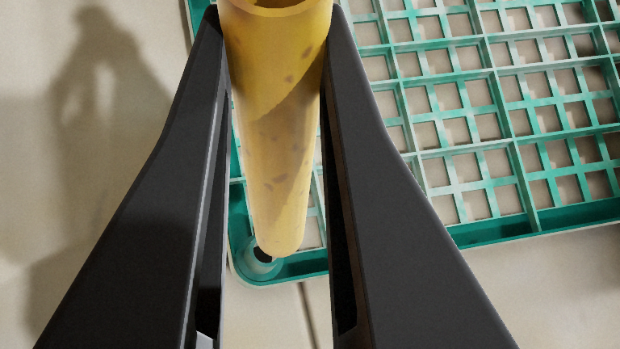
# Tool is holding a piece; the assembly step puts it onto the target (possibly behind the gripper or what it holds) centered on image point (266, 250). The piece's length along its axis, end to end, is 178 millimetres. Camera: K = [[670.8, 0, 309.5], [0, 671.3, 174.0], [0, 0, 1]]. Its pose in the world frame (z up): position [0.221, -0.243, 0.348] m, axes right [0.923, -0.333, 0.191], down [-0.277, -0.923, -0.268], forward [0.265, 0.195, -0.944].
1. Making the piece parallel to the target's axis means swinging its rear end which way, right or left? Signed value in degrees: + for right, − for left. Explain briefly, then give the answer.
Leading end at [279, 233]
50 mm back along its center line: [278, 198]
If it were straight, that would be at [301, 206]
The difference has a component of 22.5 px left
At about 2.94 px/mm, that's 22.5 / 2.94 = 7.7 mm
Its rear end leans asin(7.7 / 50) = 9° that way, so its leading end points right
Answer: 9
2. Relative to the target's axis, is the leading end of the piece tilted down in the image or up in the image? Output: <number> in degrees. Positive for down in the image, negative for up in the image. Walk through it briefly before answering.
Leading end at [279, 233]
50 mm back along its center line: [278, 198]
If it were straight, that would be at [301, 206]
The difference has a component of 7.1 px up in the image
At about 2.9 px/mm, that's 7.1 / 2.9 = 2.4 mm
Its rear end leans asin(2.4 / 50) = 3° that way, so its leading end points down in the image
Answer: 3
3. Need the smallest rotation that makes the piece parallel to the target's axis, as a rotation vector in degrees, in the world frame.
[6, 7, 0]
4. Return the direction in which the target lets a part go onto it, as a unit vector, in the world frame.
[0.00, 0.00, -1.00]
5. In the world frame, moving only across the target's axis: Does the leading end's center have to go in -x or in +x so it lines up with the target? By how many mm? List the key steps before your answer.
Move right ≈ -0.6 mm, along [0.94, -0.34, 0.00]
Move down in the image ≈ 0.7 mm, along [-0.34, -0.94, 0.00]
x: -0.6 × 0.94 + 0.7 × -0.34 = -0.8 mm
Answer: -x, 0.8 mm
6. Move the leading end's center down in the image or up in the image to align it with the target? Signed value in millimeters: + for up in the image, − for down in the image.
-0.7
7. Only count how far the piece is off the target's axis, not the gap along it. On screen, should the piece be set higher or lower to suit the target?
lower
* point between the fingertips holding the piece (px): [274, 17]
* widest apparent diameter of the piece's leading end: 48 px
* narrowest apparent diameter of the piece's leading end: 47 px
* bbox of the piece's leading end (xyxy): [255, 210, 303, 257]
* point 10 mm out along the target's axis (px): [269, 246]
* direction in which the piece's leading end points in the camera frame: [-0.04, 0.32, 0.95]
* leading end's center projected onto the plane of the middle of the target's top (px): [267, 248]
